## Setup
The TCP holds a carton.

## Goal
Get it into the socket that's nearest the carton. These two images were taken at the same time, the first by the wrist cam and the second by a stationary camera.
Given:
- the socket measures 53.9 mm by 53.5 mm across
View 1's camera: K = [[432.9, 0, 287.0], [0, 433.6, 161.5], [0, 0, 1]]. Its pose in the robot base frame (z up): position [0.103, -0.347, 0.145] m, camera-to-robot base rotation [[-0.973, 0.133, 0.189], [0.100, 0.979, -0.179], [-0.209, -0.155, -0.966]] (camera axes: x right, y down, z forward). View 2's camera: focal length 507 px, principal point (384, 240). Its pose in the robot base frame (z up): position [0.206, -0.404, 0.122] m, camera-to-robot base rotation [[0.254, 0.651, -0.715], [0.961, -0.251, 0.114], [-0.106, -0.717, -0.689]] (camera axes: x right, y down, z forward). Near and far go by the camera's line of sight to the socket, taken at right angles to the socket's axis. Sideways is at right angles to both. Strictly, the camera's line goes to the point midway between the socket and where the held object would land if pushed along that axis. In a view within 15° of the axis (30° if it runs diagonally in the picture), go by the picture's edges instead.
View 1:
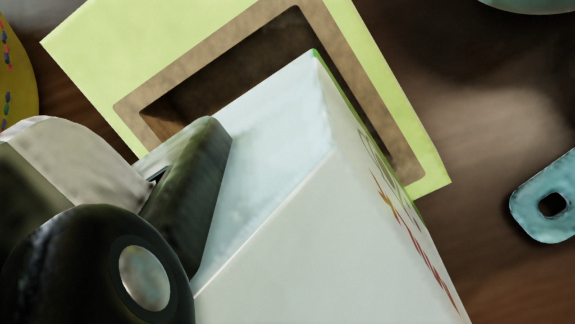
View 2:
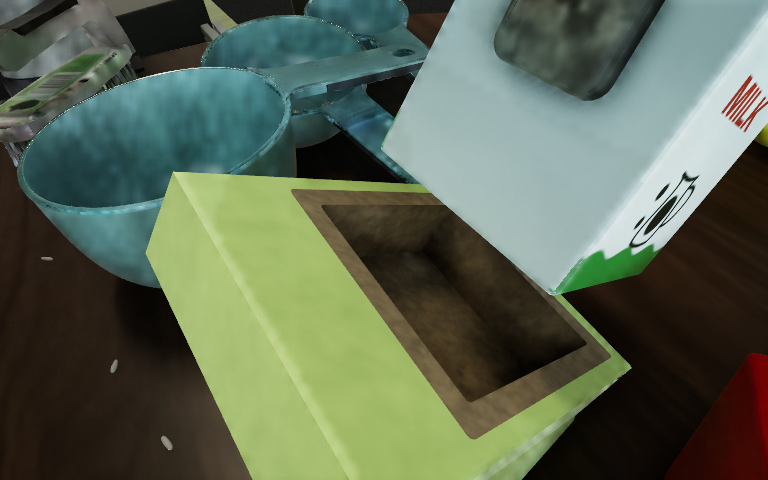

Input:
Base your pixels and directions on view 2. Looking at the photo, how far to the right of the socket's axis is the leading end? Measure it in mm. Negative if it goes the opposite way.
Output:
1

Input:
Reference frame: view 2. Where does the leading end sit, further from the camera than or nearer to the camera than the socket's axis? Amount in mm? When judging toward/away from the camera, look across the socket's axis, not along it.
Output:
Further, 8 mm

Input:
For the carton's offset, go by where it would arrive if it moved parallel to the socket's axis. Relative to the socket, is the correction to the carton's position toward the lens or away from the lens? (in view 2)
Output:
Toward the lens

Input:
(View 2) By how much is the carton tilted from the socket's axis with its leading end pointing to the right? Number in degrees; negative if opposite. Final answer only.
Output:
5

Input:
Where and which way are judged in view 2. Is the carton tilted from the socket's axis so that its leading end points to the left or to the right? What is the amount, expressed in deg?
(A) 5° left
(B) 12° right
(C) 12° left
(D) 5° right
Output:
D

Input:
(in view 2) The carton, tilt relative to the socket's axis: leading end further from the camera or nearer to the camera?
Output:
Nearer

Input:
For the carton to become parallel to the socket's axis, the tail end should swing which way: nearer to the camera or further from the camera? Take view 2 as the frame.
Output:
Nearer
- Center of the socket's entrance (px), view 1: (268, 141)
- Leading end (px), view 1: (282, 189)
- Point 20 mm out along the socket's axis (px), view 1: (256, 175)
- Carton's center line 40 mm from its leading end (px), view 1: (277, 305)
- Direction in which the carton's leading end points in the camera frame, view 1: [0.01, -0.42, 0.91]
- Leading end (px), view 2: (513, 215)
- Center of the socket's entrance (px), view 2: (460, 278)
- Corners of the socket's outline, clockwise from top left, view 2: (318, 204), (455, 205), (588, 344), (469, 403)
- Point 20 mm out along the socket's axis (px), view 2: (510, 215)
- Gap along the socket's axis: 18 mm
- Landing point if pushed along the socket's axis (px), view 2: (471, 268)
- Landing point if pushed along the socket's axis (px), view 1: (289, 157)

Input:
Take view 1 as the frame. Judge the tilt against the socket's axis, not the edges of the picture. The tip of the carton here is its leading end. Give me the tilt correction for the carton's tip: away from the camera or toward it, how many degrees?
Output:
Toward the camera, 3°

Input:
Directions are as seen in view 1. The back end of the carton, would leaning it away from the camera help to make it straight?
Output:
Yes
